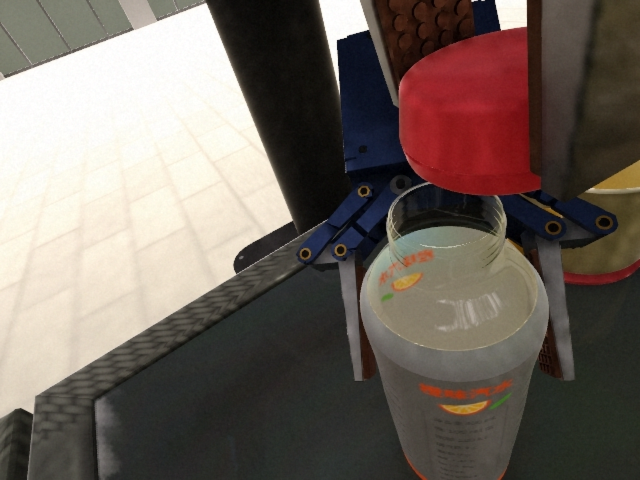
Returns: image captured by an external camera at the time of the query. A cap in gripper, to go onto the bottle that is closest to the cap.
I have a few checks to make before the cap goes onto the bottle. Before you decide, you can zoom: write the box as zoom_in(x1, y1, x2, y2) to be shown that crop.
zoom_in(260, 0, 640, 380)
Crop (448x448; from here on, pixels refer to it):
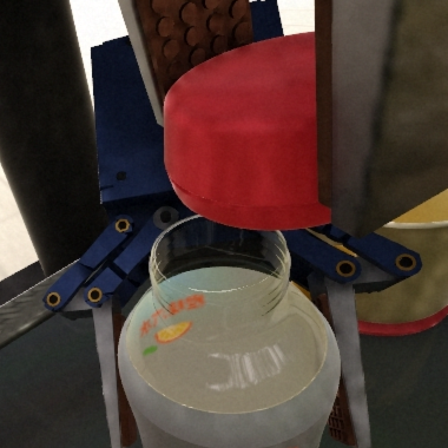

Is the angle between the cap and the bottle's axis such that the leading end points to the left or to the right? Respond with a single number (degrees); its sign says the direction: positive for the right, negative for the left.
1

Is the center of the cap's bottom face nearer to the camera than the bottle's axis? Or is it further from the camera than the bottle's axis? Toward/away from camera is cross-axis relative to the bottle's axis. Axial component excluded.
nearer

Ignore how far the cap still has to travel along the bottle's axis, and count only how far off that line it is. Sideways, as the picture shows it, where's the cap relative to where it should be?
Too far right

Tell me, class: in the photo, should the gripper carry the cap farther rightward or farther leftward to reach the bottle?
It should carry it farther leftward.
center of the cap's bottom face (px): x=277, y=171
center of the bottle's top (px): x=215, y=248
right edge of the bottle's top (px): x=288, y=247
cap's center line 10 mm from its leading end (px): x=280, y=119
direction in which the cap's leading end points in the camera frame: [0.28, 0.71, 0.64]
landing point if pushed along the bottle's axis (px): x=271, y=256
